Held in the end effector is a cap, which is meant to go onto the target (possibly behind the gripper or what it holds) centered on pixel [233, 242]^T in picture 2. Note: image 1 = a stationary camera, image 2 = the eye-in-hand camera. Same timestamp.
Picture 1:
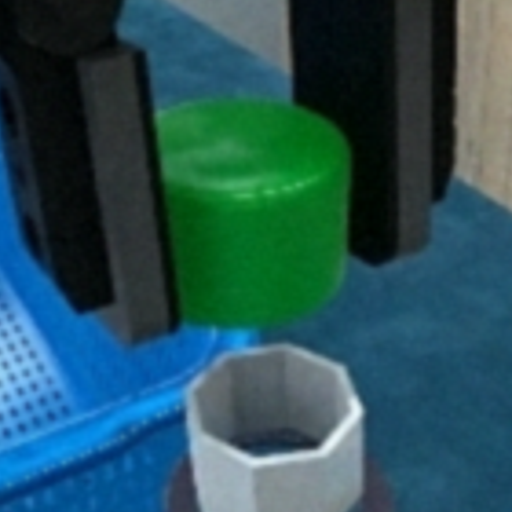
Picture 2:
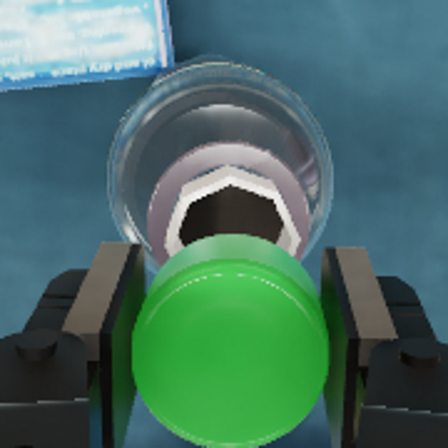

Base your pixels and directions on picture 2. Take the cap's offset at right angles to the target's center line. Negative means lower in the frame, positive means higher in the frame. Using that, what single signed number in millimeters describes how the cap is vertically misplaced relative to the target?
-10 mm

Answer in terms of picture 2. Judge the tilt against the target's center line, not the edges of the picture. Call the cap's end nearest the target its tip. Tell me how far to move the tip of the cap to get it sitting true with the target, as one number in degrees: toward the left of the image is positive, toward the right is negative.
4°

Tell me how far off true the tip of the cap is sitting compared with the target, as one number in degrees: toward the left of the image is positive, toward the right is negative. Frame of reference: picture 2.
-4°

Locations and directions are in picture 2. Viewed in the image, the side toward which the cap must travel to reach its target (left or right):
Right

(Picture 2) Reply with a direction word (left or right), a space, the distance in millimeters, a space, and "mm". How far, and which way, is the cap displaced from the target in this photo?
left 1 mm

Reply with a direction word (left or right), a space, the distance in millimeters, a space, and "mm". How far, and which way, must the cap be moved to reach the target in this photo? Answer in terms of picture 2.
right 1 mm
